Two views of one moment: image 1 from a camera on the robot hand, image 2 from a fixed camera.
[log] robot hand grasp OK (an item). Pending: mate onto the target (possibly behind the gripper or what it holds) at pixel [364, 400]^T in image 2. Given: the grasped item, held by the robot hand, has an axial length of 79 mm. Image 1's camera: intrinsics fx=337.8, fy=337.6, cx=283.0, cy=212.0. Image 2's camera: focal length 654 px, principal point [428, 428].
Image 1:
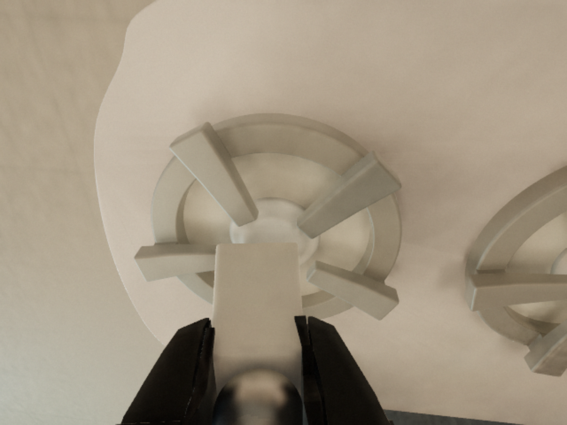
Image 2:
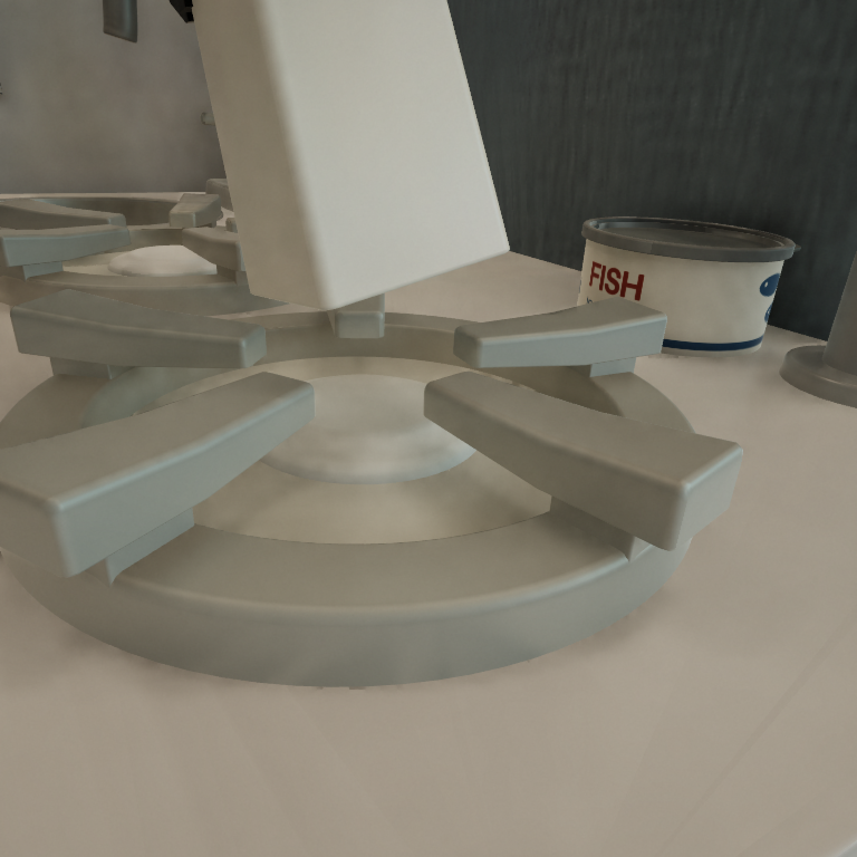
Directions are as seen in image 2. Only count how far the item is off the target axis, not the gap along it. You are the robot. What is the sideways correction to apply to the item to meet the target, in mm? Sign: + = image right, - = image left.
-1.7 mm
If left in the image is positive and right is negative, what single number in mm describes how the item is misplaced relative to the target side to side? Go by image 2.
-1.7 mm
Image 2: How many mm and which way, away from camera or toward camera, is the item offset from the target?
3.8 mm toward the camera.
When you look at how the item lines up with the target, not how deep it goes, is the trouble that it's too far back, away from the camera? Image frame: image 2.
No
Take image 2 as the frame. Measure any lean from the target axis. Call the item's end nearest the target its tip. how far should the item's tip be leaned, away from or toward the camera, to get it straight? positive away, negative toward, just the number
+2.7°
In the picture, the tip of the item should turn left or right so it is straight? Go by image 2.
left
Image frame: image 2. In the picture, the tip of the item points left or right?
right
